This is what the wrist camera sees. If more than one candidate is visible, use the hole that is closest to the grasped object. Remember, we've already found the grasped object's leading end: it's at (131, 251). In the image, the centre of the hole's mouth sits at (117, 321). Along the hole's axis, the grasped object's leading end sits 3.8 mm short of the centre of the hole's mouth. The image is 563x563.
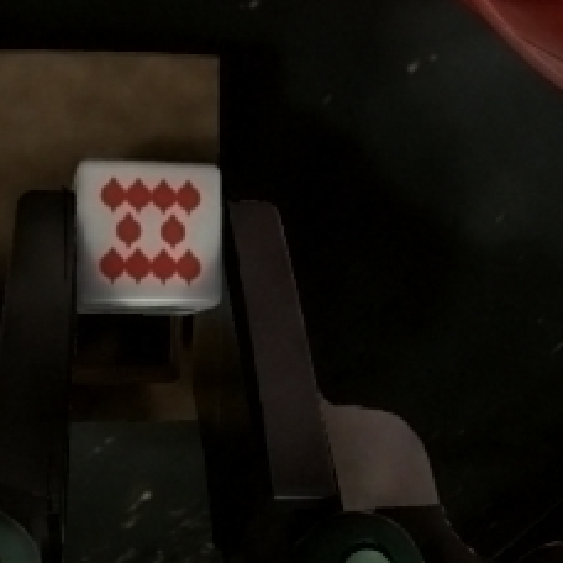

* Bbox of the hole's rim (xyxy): [52, 255, 183, 384]
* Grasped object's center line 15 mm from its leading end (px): (150, 232)
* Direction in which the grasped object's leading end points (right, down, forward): [-0.11, 0.15, 0.98]
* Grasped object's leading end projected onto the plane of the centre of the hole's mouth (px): (128, 248)
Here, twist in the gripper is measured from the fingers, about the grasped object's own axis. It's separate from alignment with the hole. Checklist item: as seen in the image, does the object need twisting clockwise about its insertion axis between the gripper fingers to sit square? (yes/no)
Yes
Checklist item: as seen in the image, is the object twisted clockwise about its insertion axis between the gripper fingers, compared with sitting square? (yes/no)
No
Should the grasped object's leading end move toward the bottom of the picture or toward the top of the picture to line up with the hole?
Down
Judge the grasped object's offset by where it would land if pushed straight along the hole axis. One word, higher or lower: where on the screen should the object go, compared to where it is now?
lower
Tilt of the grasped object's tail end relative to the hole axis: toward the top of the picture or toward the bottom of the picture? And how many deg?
Up, 14°
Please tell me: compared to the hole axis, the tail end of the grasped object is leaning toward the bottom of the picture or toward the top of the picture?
Up
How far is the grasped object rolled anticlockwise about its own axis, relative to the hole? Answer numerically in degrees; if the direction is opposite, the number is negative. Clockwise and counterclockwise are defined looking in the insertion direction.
-1
